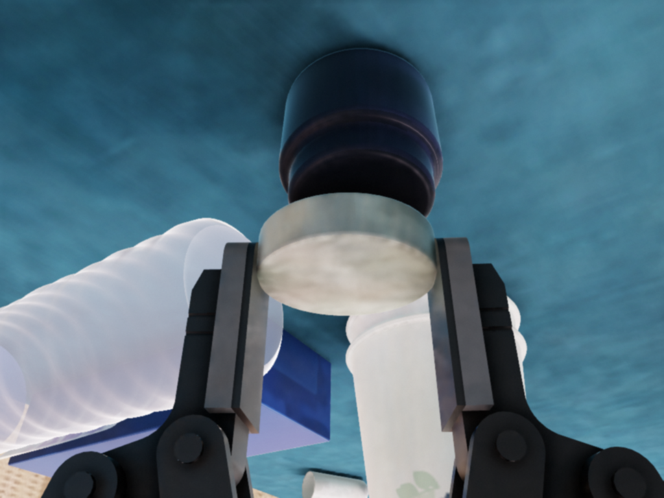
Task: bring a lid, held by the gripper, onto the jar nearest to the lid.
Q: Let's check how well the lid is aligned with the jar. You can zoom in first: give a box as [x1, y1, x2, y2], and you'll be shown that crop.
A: [220, 40, 560, 380]
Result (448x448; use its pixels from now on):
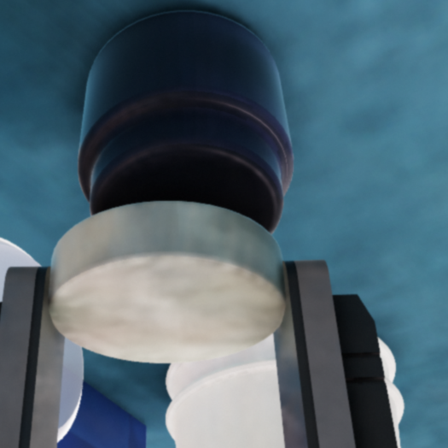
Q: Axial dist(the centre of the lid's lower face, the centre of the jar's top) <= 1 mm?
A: no
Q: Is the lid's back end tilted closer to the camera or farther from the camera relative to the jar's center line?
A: farther
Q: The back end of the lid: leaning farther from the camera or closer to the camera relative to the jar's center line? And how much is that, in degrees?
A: farther, 8.2 deg
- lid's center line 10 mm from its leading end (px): [167, 316]
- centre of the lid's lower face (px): [166, 265]
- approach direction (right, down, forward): [0.01, -0.79, 0.61]
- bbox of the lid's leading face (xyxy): [51, 198, 282, 316]
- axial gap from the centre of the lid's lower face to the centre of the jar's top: 8.3 mm
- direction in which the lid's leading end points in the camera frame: [0.00, -0.87, 0.50]
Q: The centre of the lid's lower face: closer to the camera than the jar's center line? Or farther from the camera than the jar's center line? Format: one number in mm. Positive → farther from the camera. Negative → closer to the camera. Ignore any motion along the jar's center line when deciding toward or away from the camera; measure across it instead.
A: 3.3
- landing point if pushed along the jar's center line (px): [166, 229]
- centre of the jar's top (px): [186, 217]
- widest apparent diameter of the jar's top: 192 px
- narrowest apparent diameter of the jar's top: 130 px
